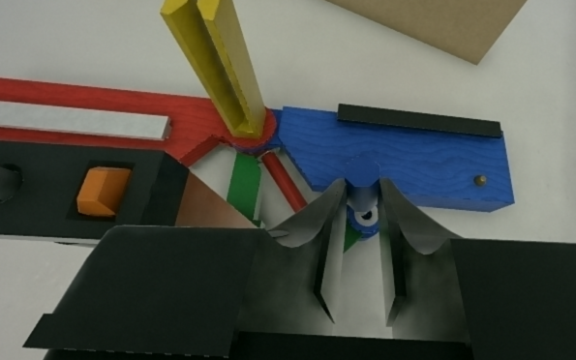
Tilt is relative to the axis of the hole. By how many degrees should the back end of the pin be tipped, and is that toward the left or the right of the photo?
8°, toward the right.
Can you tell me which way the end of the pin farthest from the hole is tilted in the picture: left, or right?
Left
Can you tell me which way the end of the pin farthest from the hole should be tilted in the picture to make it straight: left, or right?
Right
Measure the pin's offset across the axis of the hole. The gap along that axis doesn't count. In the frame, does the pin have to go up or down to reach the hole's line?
It has to go up in the frame.
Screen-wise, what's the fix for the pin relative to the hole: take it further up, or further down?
Take it further up on the screen.
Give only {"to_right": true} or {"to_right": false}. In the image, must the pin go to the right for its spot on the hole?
{"to_right": true}
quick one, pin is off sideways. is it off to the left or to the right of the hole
to the left
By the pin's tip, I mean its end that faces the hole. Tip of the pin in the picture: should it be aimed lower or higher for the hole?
higher
